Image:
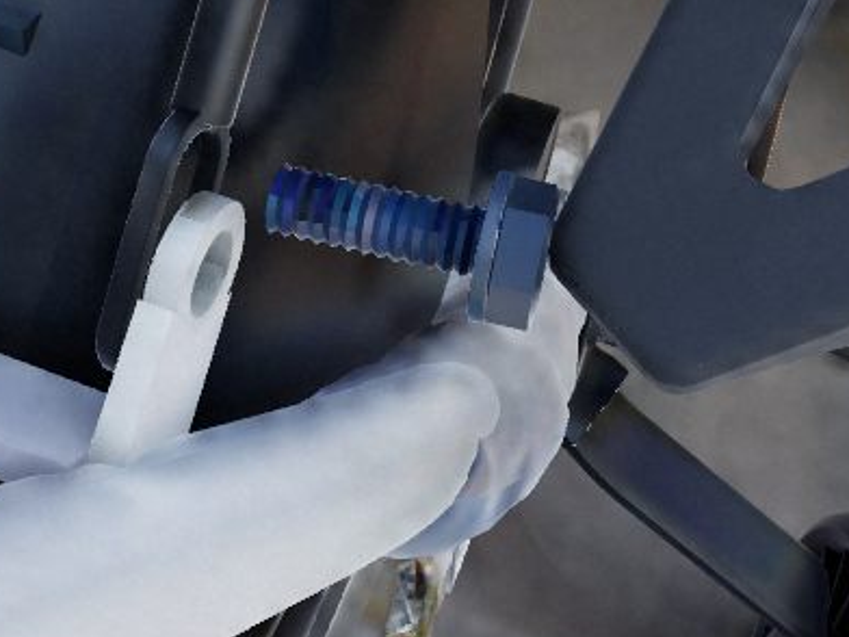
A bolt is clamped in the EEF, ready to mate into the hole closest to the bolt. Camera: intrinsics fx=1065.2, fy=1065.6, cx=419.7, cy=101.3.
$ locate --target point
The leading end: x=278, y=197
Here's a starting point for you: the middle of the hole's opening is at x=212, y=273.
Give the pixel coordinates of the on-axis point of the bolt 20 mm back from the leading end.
x=521, y=252

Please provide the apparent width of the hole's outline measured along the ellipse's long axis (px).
93 px

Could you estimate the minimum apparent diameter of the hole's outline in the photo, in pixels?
28 px

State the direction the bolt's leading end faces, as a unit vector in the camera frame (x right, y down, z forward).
[-0.97, -0.20, 0.16]

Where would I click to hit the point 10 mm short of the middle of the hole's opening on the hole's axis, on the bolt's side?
x=330, y=312

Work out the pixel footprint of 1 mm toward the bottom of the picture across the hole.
13.0

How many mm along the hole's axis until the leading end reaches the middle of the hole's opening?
2.7 mm

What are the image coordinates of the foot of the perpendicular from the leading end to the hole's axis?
x=244, y=284

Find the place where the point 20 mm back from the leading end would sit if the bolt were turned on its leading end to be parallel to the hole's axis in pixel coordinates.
x=516, y=271

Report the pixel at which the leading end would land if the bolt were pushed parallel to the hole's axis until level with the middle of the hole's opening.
x=247, y=188

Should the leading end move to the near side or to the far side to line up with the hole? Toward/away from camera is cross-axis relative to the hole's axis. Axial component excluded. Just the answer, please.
Near side

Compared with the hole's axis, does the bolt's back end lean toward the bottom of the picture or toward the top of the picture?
Up
